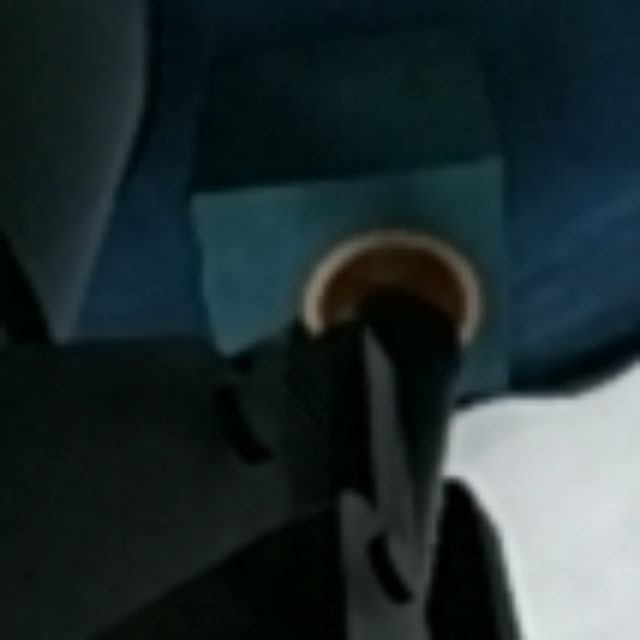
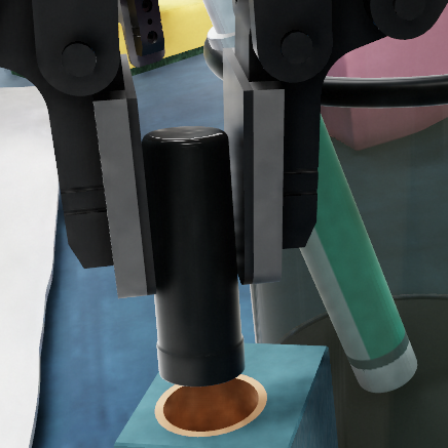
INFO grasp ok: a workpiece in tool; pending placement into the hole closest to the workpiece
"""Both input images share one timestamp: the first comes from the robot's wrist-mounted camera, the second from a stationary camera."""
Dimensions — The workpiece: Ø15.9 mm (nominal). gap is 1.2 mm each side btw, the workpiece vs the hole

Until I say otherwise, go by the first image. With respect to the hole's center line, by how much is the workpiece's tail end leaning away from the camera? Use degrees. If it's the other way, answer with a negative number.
-1.3
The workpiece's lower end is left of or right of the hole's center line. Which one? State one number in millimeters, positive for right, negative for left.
+0.1
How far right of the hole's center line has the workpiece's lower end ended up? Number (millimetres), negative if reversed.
+0.1
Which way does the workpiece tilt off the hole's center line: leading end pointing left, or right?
Right
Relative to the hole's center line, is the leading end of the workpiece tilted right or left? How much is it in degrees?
Right, 10.0 degrees
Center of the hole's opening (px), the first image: (392, 309)
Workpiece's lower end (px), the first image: (396, 348)
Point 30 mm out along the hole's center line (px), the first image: (406, 469)
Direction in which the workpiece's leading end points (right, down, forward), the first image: [0.19, -0.58, 0.79]
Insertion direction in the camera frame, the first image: [0.02, -0.60, 0.80]
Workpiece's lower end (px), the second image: (202, 369)
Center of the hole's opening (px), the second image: (211, 403)
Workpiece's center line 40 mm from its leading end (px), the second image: (186, 158)
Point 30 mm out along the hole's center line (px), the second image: (187, 263)
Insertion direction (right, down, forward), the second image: [0.08, 0.86, 0.51]
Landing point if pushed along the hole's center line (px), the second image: (208, 403)
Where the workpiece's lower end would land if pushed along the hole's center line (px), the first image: (393, 313)
